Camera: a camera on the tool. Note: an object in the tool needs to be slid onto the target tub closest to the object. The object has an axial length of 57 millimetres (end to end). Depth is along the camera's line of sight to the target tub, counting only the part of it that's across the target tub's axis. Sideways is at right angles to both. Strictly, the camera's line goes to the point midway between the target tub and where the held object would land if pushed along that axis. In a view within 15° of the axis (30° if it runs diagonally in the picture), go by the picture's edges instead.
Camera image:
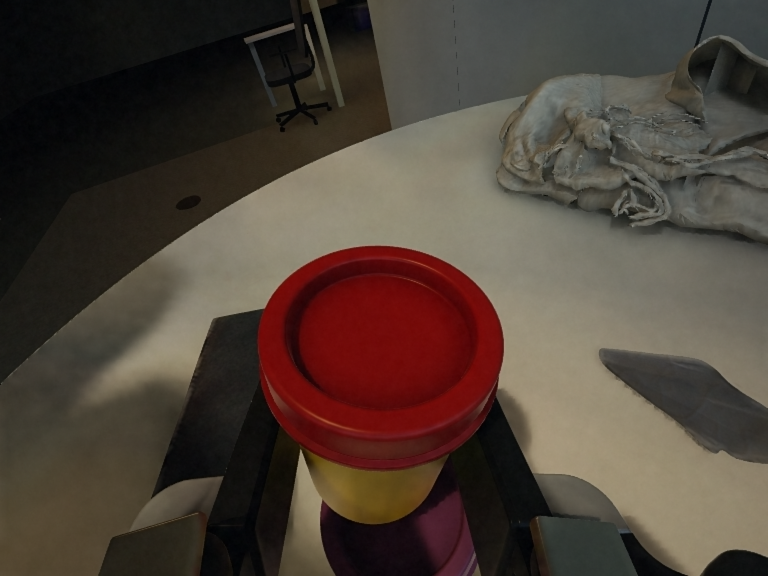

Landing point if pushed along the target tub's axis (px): (385, 472)
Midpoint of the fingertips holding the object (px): (376, 390)
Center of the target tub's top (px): (396, 504)
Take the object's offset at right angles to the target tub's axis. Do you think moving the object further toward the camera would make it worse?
No
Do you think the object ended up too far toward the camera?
No
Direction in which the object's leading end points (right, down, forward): [-0.04, 0.71, 0.70]
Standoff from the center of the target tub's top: 16.0 mm
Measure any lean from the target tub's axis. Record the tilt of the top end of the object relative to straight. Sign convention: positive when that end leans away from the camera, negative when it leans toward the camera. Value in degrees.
-8°
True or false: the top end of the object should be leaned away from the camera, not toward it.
True
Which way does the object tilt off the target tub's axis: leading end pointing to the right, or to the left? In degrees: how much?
12 degrees left
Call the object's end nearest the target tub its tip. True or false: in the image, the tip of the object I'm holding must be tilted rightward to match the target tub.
True
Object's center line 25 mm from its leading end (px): (376, 408)
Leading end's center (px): (374, 451)
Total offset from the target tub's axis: 9.6 mm
